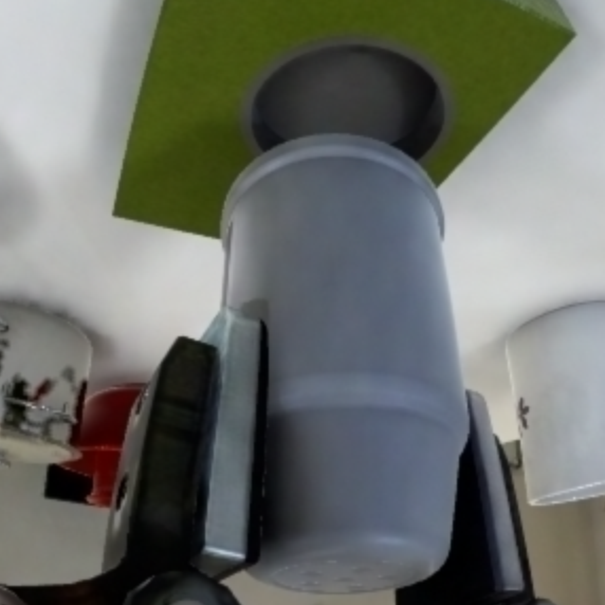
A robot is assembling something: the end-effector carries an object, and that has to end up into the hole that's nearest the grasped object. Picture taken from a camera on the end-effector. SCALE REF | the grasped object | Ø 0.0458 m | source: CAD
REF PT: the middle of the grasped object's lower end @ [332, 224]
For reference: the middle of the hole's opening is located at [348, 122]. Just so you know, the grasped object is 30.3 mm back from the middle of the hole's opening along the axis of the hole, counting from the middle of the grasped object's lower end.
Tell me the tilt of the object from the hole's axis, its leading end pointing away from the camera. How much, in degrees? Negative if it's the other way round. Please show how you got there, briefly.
If it were straight, the object would be seen about 55° from end-on
It's seen about 41° from end-on
Its back end leans 55 - 41 = 14° closer to the camera, so its leading end points farther from the camera
Answer: 14
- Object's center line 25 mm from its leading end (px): [336, 317]
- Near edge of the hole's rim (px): [344, 44]
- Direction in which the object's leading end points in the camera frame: [0.01, -0.66, 0.75]
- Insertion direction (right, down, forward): [0.00, -0.83, 0.56]
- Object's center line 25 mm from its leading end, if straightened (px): [336, 335]
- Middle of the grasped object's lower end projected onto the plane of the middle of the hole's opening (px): [327, 122]
